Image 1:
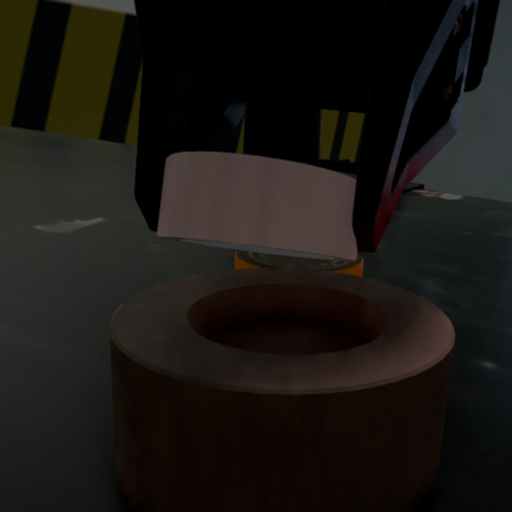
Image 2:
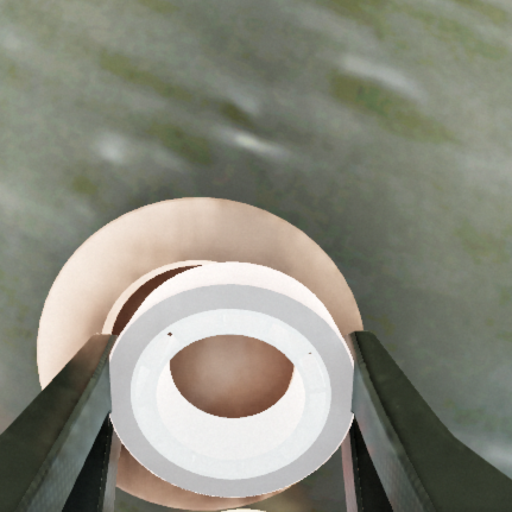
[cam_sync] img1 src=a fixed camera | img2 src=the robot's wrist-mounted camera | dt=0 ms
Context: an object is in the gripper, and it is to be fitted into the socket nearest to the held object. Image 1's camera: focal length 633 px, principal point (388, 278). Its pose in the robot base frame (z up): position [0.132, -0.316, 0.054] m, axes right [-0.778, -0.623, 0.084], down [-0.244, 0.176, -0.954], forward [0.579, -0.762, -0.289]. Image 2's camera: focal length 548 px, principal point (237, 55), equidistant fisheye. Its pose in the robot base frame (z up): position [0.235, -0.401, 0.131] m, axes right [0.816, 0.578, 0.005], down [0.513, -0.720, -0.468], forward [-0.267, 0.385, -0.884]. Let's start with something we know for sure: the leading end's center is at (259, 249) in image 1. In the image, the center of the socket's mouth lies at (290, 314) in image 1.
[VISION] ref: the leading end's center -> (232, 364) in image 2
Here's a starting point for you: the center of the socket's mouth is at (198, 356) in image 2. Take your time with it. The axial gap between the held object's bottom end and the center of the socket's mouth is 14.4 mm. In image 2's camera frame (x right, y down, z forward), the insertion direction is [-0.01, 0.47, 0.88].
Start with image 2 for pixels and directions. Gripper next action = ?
Tilt the object's tail end 18° toward the top of the picture, pivoting on its leading end. Shift the object 7.7 mm to the left and 0.7 mm toward the top of the picture. Then guide it straight in.
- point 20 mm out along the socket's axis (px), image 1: (293, 229)
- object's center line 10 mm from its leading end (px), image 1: (264, 206)
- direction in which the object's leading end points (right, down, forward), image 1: [-0.11, 0.99, -0.01]
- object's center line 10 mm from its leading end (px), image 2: (231, 384)
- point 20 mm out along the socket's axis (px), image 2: (191, 362)
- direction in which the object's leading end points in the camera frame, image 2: [0.01, 0.18, 0.98]
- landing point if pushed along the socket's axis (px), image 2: (232, 360)
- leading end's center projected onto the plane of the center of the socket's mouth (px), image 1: (257, 309)

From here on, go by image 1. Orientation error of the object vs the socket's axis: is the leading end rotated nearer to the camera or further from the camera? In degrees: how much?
nearer, 17°

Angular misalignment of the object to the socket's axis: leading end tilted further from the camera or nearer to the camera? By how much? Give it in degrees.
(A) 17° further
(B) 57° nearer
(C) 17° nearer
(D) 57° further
C

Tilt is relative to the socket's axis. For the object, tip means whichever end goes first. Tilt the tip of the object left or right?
Right

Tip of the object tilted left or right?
Left
